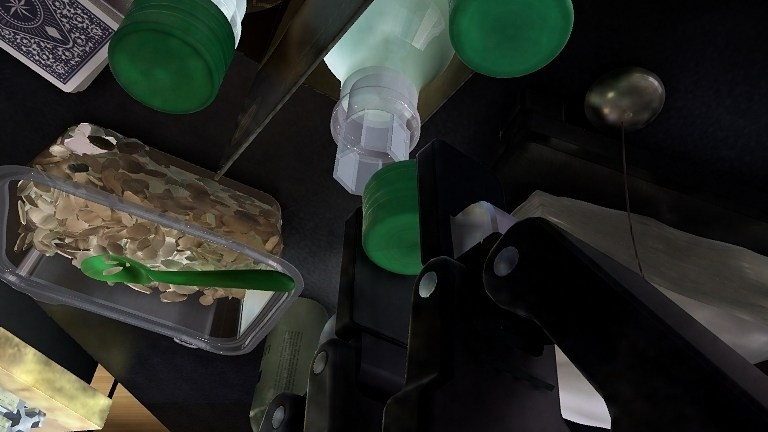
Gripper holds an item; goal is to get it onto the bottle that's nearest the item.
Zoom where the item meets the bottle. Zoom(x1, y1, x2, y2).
zoom(240, 30, 520, 310)
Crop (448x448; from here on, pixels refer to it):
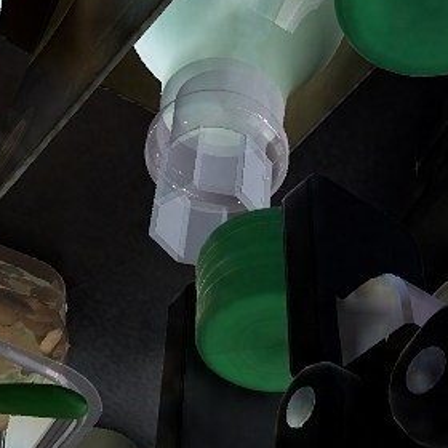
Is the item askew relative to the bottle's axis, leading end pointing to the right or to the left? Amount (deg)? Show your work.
Leading end at [276, 259]
10 mm back along its center line: [277, 305]
If it were straight, that would be at [273, 306]
The difference has a component of 3.5 px to the right
At about 6.52 px/mm, that's 3.5 / 6.52 = 0.5 mm
Its back end leans asin(0.5 / 10) = 3° that way, so its leading end points to the left
Answer: left, 3 degrees
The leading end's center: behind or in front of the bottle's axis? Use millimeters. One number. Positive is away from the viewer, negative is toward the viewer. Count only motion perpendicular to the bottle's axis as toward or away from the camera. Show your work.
Leading end at [276, 259], bottle at [208, 227]
Gap along the axis ≈ 5.8 mm
Pushed straight on, it lands at [277, 233]
Its miss has a component of 0.4 px away from the viewer
Scale that way ≈ 4.31 px/mm
Offset = 0.4 / 4.31 = 0.1 mm
Answer: 0.1
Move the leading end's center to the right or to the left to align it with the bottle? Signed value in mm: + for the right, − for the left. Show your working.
Leading end at [276, 259], bottle at [208, 227]
Gap along the axis ≈ 5.8 mm
Pushed straight on, it lands at [277, 233]
Its miss has a component of 69.7 px to the right
Scale that way ≈ 6.1 px/mm
Offset = 69.7 / 6.1 = 11.4 mm
Answer: -11.4
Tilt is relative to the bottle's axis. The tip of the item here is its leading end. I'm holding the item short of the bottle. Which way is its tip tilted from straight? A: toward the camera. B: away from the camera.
B
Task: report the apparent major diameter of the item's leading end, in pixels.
156 px
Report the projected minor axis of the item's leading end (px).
110 px
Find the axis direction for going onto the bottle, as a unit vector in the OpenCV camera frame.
[0.07, -0.75, 0.65]
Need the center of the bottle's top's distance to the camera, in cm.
16.2 cm
